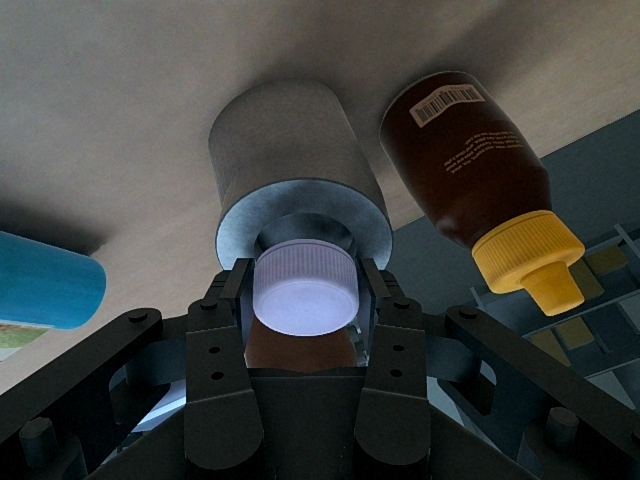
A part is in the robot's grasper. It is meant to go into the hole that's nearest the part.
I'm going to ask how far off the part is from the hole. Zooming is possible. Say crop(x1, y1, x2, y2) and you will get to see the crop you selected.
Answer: crop(200, 170, 410, 380)
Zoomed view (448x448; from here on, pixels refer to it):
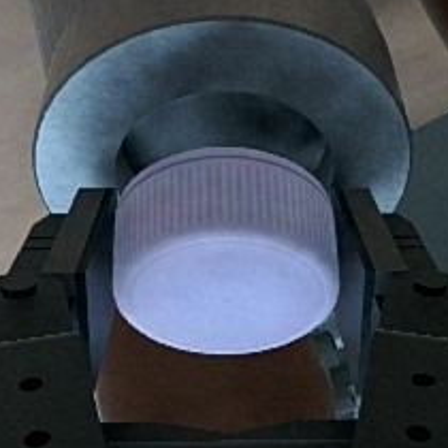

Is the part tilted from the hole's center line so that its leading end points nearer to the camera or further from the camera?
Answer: nearer

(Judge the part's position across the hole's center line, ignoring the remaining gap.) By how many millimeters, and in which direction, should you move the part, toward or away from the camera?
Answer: 4.6 mm toward the camera

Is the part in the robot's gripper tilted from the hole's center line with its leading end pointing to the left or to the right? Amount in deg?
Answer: right, 1 degree
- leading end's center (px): (224, 216)
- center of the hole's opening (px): (224, 176)
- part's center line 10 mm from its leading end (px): (224, 259)
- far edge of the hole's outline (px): (225, 249)
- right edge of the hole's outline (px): (333, 174)
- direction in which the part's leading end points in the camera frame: [-0.03, -0.73, 0.69]
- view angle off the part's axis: 51 degrees
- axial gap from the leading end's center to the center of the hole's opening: 6.3 mm
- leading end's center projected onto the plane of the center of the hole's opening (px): (224, 193)
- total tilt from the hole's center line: 4 degrees
